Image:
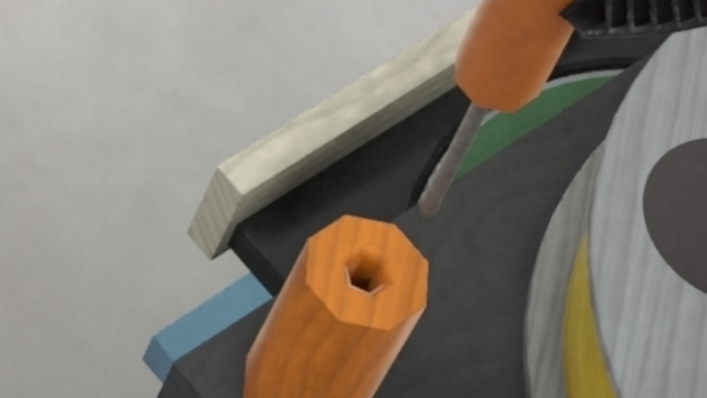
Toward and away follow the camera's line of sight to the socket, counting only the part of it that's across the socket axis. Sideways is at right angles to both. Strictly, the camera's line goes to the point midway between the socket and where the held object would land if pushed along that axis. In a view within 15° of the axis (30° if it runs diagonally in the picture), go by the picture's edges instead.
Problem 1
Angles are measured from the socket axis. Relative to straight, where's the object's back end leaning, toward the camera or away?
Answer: It's leaning toward the camera.

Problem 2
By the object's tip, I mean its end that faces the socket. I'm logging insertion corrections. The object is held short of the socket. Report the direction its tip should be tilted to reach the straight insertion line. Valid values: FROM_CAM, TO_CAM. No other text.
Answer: TO_CAM

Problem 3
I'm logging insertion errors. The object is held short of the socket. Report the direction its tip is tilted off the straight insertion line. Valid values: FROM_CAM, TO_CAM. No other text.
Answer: FROM_CAM

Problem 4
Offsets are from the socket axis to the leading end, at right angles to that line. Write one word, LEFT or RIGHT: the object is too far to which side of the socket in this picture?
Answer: RIGHT

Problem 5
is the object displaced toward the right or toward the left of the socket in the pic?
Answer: toward the right

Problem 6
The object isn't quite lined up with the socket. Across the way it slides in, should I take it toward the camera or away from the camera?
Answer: toward

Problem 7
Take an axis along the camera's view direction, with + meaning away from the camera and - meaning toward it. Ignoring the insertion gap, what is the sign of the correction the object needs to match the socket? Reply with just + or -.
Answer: -

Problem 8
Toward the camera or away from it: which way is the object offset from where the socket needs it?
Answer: Away
